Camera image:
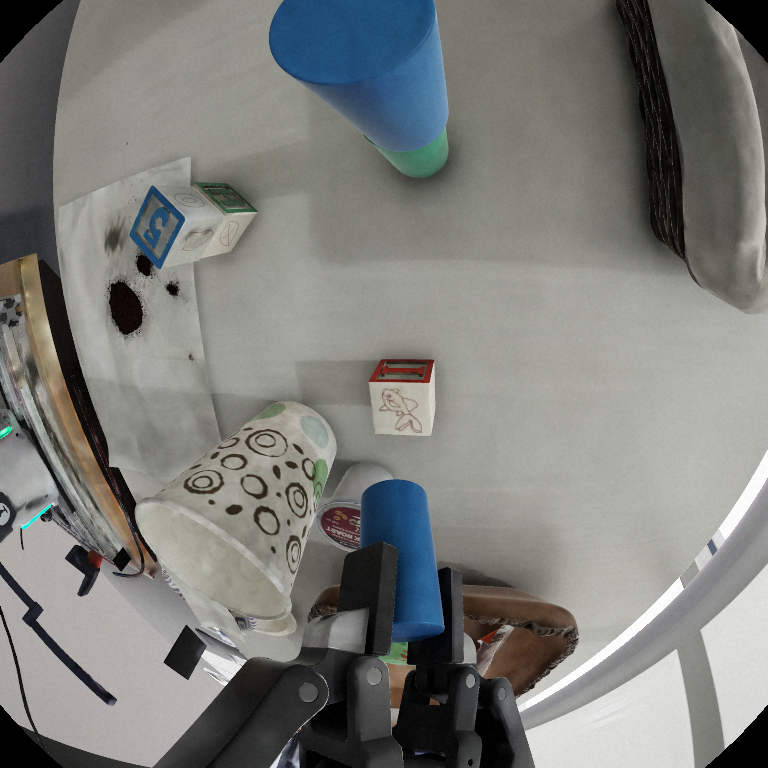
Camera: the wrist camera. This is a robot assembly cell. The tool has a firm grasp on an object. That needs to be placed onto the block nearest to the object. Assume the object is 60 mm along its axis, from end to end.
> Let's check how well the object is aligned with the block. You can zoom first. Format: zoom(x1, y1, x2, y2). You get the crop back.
zoom(200, 320, 570, 690)
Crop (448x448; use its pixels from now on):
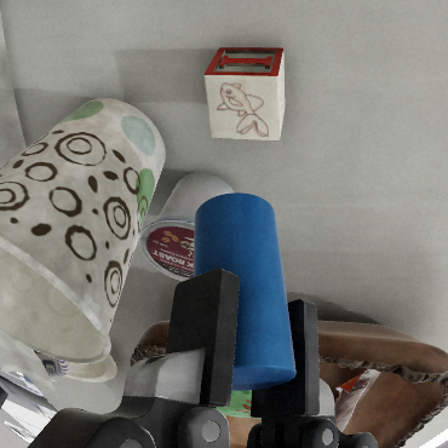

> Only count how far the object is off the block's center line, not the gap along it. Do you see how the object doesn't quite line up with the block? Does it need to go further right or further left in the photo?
It needs to go further left.

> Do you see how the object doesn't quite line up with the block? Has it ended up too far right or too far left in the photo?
It's ended up too far right.

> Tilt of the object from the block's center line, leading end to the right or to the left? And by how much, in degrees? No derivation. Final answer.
14.1° left

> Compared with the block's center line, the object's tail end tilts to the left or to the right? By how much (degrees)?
14.1° right

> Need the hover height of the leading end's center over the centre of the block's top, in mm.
39

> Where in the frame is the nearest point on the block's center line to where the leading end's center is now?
[223, 167]

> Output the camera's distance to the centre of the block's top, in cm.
17.0 cm

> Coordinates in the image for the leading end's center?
[235, 217]

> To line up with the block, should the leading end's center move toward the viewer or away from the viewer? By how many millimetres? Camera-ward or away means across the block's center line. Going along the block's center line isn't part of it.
21 mm toward

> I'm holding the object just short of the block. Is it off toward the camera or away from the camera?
It's off away from the camera.

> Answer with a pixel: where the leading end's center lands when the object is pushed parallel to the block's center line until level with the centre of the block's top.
[251, 154]

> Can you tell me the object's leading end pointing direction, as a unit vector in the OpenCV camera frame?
[-0.02, -0.56, 0.83]

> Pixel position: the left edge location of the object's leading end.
[194, 214]

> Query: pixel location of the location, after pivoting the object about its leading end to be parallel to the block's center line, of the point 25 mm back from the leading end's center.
[220, 271]

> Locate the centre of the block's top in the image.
[242, 108]
